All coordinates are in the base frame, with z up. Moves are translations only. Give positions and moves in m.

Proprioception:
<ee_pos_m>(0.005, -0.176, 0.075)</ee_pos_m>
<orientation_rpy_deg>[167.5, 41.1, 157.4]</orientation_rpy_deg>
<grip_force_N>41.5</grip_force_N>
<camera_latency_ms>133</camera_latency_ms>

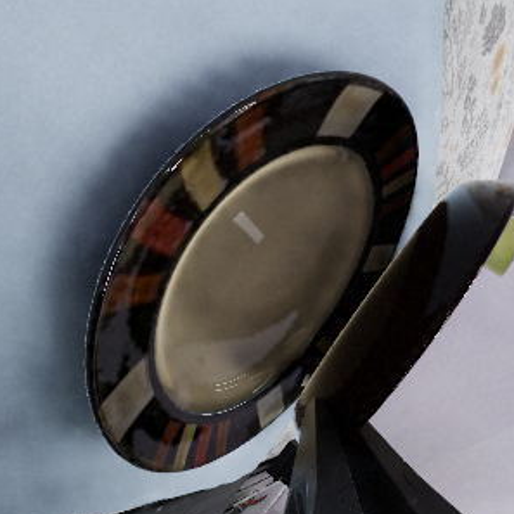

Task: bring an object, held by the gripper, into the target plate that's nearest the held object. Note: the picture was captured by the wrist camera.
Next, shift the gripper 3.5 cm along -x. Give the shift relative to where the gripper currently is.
(-0.035, 0.000, 0.000)
